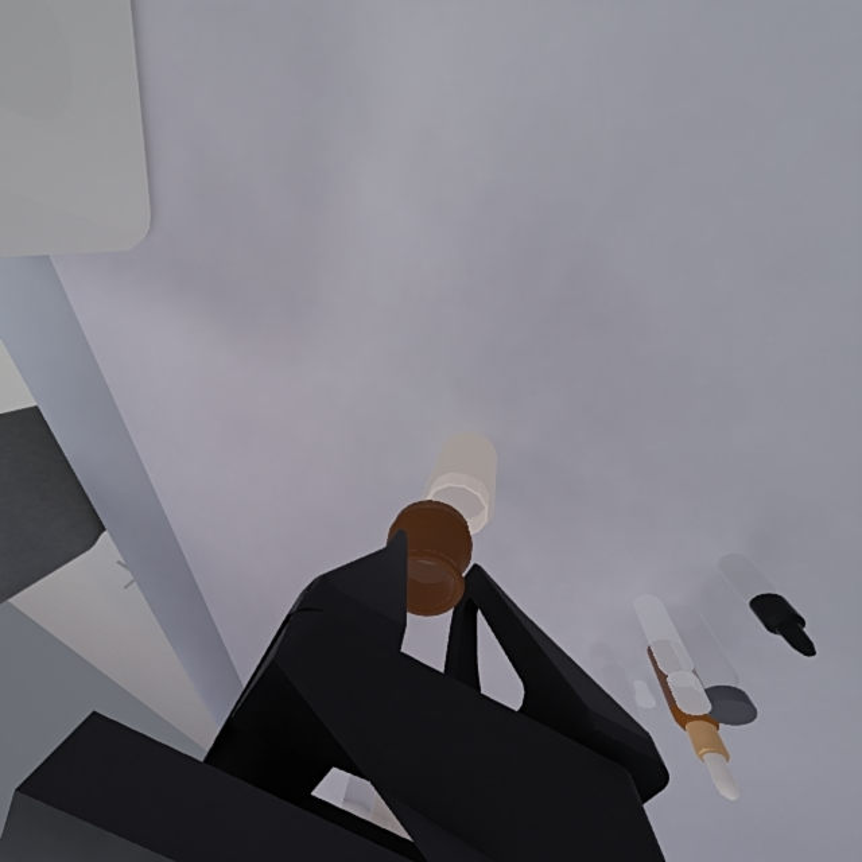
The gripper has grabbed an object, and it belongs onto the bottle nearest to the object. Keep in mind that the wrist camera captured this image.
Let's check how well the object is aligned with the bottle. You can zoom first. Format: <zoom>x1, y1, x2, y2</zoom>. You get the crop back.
<zoom>330, 450, 510, 630</zoom>
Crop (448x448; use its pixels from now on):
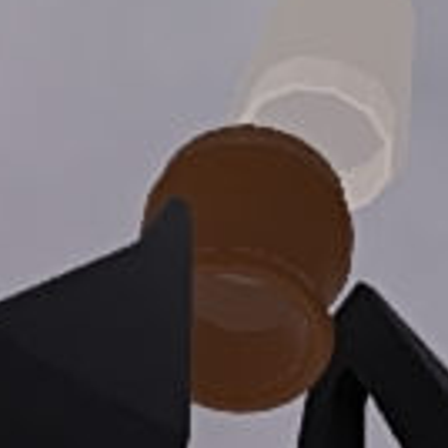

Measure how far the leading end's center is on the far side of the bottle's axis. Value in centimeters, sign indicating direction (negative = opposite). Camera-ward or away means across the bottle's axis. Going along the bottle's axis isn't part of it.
+0.4

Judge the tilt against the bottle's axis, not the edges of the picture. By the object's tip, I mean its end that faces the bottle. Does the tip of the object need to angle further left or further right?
Further right

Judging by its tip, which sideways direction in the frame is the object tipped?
Left

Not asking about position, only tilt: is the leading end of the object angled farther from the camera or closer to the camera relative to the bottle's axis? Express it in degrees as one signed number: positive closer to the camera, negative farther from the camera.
-5

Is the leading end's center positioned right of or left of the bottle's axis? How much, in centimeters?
0.9 cm left

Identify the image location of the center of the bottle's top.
(312, 151)

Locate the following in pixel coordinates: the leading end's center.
(251, 207)

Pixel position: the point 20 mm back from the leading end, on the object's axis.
(240, 279)

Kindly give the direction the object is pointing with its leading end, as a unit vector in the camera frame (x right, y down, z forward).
[0.10, -0.33, 0.94]

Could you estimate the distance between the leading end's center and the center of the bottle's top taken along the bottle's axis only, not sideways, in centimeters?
1.8

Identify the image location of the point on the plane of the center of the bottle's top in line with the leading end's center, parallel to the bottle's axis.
(268, 152)
